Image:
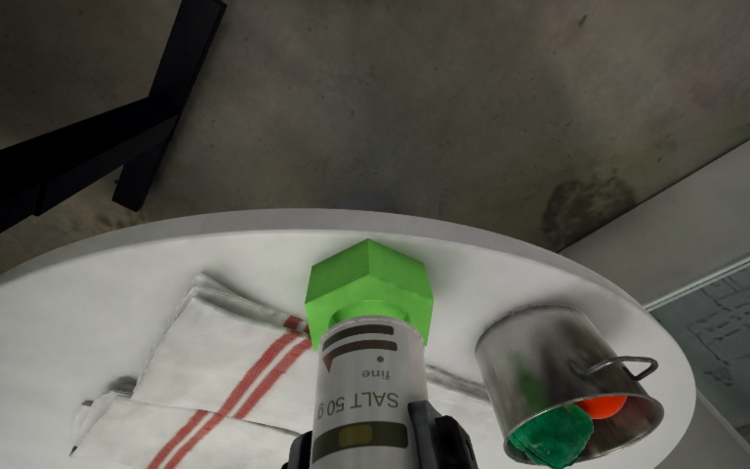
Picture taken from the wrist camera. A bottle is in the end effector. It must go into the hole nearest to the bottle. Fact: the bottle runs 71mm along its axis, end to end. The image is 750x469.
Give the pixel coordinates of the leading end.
(371, 347)

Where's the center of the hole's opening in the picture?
(370, 327)

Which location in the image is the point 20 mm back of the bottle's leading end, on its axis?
(372, 393)

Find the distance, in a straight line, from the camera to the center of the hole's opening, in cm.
18.3 cm

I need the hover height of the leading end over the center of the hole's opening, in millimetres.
32.1

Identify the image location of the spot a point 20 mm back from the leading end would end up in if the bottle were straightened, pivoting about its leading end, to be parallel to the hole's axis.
(373, 393)

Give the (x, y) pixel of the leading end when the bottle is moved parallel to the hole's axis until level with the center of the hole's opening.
(369, 294)

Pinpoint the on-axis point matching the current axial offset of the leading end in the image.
(372, 381)

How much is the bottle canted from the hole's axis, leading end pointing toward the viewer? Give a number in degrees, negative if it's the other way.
0

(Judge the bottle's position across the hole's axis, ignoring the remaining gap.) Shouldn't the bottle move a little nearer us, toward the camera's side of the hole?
No

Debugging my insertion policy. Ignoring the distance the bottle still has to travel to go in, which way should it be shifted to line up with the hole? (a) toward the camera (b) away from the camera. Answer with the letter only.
b

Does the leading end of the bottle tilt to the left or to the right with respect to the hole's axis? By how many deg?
1 degree right
